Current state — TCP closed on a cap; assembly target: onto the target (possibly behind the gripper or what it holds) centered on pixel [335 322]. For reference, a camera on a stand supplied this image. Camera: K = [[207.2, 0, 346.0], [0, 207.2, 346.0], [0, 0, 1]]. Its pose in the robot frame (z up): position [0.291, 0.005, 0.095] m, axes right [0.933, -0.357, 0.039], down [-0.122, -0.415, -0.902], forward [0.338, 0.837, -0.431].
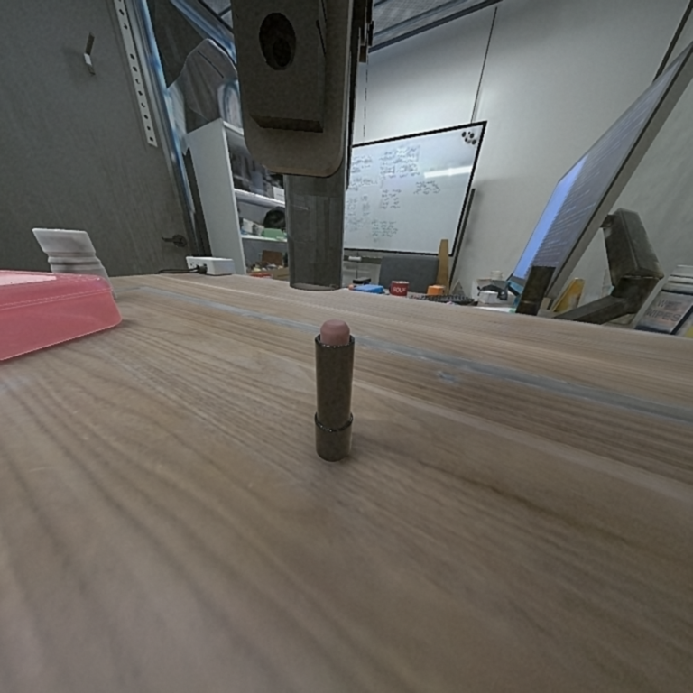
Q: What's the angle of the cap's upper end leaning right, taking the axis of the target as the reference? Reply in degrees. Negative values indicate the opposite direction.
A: +1
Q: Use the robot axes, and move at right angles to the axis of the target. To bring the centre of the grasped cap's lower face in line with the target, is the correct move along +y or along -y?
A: -y
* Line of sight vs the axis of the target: 71°
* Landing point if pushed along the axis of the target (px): (317, 320)
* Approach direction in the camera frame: [-0.04, 0.90, 0.43]
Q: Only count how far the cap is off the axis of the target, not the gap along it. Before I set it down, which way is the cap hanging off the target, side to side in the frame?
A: Left
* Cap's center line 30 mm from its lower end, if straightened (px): (313, 182)
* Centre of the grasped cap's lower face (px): (316, 286)
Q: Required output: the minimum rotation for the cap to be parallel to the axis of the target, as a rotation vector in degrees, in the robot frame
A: [0, -1, 0]
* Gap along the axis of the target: 13 mm
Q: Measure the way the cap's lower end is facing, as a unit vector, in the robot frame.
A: [-0.02, 0.00, -1.00]
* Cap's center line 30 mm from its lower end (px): (315, 183)
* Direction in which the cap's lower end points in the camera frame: [-0.05, 0.91, 0.42]
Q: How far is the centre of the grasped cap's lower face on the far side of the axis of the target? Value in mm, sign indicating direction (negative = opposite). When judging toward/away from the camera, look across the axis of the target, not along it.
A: +1
